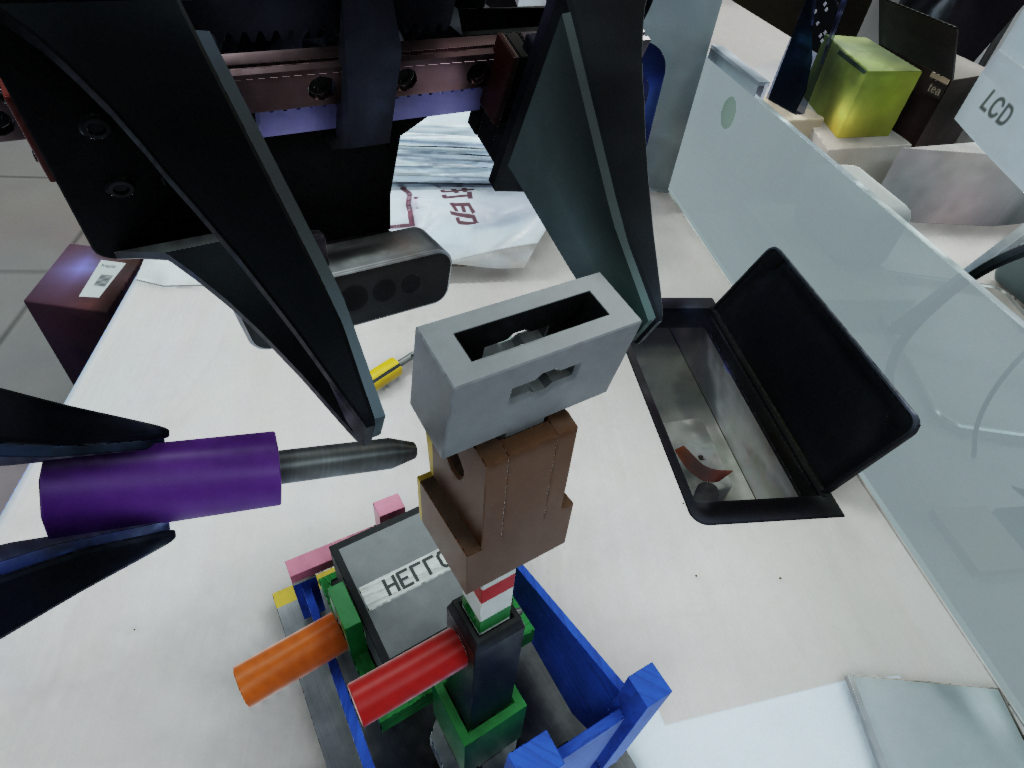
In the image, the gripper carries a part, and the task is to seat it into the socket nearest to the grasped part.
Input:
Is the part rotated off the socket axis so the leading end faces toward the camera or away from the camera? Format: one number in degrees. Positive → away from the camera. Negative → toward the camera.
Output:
+4

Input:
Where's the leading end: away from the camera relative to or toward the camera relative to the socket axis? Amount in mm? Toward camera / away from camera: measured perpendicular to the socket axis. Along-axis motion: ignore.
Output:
Away, 0.4 mm
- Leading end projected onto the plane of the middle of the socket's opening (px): (444, 438)
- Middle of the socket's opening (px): (454, 462)
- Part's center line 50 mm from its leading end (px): (166, 481)
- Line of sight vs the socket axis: 72 degrees
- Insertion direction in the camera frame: [0.84, -0.32, 0.43]
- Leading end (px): (415, 450)
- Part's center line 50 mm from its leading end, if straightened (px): (180, 543)

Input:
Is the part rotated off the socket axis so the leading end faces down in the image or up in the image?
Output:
Down
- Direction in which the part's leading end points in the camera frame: [0.89, -0.07, 0.46]
